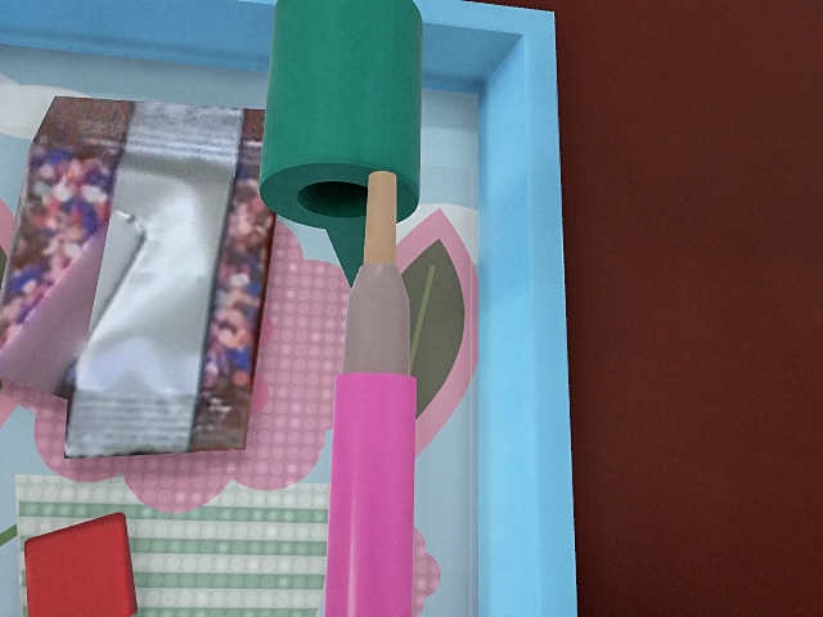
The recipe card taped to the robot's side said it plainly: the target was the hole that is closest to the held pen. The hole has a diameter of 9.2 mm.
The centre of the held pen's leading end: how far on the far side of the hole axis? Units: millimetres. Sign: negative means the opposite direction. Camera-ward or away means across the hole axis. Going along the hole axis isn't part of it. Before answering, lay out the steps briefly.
Leading end at (382, 176), hole at (339, 200)
Gap along the axis ≈ 2.0 mm
Pushed straight in, it lands at (383, 157)
Its miss has a component of 45.0 px nearer to the camera
Scale that way ≈ 4.46 px/mm
Offset = 45.0 / 4.46 = 10.1 mm
Answer: -10.1
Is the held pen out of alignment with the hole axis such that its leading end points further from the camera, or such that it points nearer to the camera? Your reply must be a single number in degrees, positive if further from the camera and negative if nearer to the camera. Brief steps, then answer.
If it were straight, the held pen would be seen about 63° from end-on
It's seen about 66° from end-on
Its back end leans 66 - 63 = 3° further from the camera, so its leading end points nearer to the camera
Answer: -3
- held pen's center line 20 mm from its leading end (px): (375, 389)
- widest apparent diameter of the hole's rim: 86 px
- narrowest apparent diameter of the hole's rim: 36 px
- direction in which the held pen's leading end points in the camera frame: [0.02, -0.98, 0.22]
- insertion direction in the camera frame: [0.02, -0.96, 0.28]
